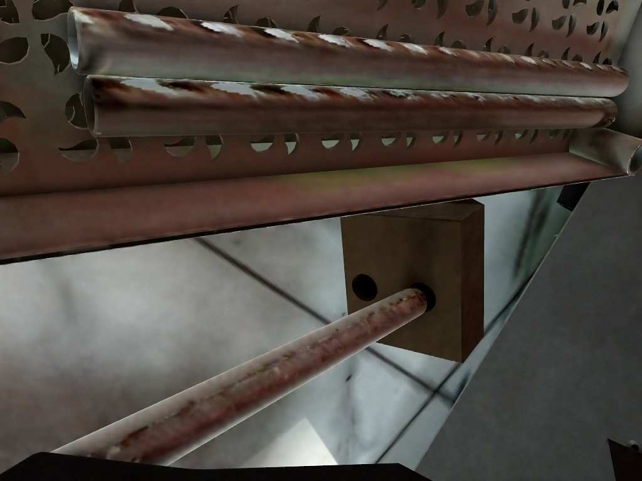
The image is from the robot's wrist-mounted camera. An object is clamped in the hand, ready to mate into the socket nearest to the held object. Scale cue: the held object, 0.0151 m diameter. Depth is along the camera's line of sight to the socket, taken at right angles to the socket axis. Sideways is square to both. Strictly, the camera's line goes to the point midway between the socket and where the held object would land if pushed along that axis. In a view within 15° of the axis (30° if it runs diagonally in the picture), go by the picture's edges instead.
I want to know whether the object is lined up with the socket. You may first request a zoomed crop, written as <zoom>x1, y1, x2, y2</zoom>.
<zoom>340, 240, 450, 350</zoom>
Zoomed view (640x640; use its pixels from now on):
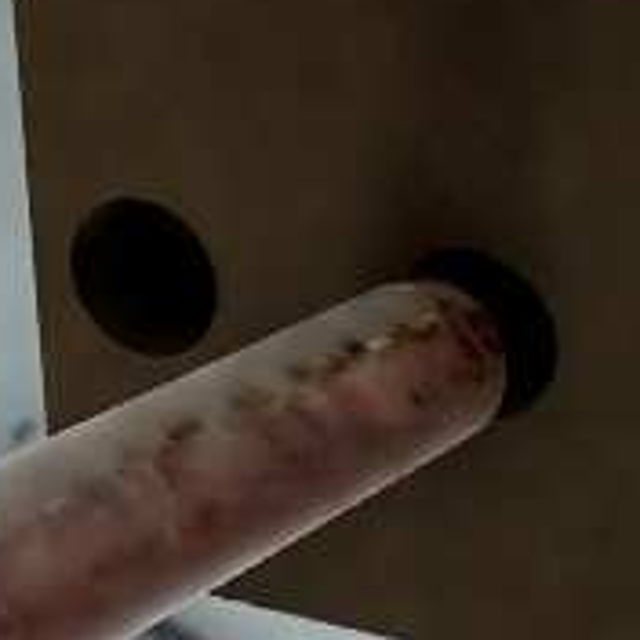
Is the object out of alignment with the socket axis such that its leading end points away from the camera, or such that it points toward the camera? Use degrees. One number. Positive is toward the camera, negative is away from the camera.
-7.9
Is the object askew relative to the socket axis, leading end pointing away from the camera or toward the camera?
Away
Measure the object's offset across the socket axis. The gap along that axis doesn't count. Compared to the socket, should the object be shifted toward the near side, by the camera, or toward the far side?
Toward the near side, 3.3 mm.
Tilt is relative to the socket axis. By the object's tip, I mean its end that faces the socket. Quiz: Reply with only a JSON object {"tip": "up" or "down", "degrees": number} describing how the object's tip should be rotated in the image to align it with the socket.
{"tip": "up", "degrees": 5.9}
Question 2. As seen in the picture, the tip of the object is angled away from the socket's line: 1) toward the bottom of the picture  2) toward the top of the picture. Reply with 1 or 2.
1
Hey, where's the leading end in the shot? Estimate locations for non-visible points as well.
[428, 359]
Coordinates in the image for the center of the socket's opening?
[470, 334]
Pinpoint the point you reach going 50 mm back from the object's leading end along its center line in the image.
[152, 504]
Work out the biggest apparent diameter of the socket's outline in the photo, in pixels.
187 px
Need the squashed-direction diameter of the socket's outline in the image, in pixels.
151 px
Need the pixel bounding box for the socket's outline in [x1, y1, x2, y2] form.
[387, 248, 556, 420]
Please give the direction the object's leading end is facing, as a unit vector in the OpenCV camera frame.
[0.56, -0.12, 0.82]
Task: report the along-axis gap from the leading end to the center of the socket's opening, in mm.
2.6 mm
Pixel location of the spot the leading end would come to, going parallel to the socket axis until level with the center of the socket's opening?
[440, 348]
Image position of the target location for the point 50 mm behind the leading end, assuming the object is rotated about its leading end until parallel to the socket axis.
[140, 606]
